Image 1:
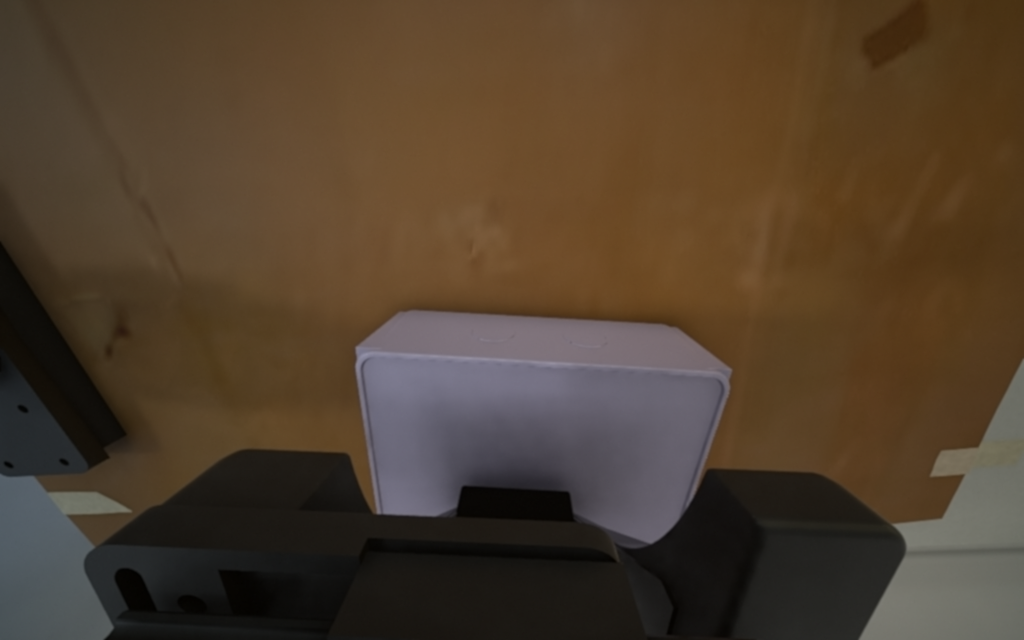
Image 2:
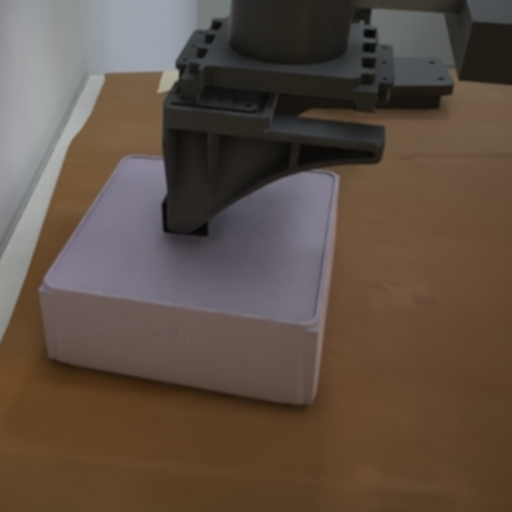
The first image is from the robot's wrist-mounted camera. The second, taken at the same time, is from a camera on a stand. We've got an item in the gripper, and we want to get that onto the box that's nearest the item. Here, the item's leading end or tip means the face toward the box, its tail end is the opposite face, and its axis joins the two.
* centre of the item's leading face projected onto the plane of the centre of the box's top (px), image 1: (514, 499)
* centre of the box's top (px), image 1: (529, 490)
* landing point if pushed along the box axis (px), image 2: (194, 217)
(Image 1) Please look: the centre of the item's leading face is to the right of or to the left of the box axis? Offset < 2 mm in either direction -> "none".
left
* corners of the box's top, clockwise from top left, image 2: (127, 156), (335, 174), (314, 325), (43, 285)
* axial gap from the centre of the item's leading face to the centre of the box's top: 3.5 mm
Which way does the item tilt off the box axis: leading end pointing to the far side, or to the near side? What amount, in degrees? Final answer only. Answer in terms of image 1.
1° to the near side
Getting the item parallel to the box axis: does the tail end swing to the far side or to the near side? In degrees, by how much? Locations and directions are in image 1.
1° to the near side
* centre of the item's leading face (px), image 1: (514, 506)
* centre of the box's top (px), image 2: (202, 225)
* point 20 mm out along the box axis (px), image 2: (202, 194)
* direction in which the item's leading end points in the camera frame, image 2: [0.09, 0.86, 0.50]
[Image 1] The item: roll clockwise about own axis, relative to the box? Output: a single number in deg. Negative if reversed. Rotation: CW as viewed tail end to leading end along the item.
-1
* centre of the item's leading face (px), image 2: (194, 212)
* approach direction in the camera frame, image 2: [0.08, 0.86, 0.50]
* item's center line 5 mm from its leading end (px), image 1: (514, 516)
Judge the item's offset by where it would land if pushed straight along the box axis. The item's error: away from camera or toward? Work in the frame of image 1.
Away from the camera.
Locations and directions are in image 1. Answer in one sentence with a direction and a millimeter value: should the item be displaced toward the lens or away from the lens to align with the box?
It should be displaced 6.0 mm toward the lens.
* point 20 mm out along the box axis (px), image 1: (530, 533)
